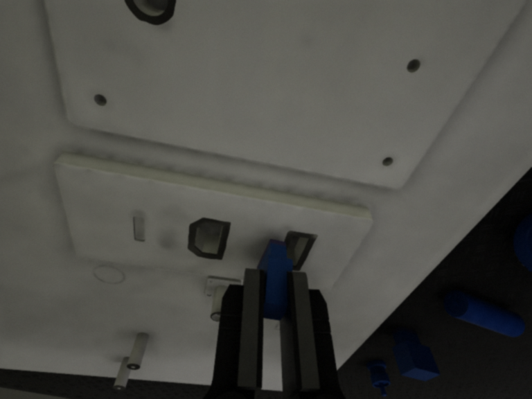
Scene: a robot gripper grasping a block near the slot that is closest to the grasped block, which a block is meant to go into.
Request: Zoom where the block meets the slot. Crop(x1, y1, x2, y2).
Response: crop(200, 210, 350, 360)
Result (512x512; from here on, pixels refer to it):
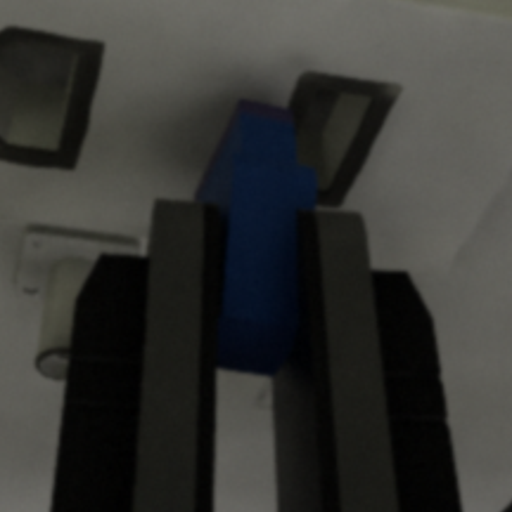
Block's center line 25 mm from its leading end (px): (248, 340)

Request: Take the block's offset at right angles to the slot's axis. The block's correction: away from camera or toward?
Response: Away from the camera.

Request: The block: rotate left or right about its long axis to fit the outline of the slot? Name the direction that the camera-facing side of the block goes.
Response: Left

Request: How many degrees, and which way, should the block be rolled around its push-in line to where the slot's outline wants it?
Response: 4.5° counterclockwise.

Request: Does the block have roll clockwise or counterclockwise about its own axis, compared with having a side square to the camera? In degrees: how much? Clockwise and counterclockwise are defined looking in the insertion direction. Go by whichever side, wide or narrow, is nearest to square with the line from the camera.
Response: Clockwise, 19.9 degrees
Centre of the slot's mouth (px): (323, 144)

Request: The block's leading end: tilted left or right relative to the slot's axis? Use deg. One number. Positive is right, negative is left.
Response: -0.5
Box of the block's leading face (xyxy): [193, 97, 293, 203]

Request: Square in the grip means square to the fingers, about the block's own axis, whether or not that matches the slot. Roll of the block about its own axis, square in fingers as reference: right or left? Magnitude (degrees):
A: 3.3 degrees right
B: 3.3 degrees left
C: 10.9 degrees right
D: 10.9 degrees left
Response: C
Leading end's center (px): (241, 153)
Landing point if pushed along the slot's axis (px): (241, 134)
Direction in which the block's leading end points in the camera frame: [-0.01, -0.63, 0.78]
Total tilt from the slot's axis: 0.9 degrees
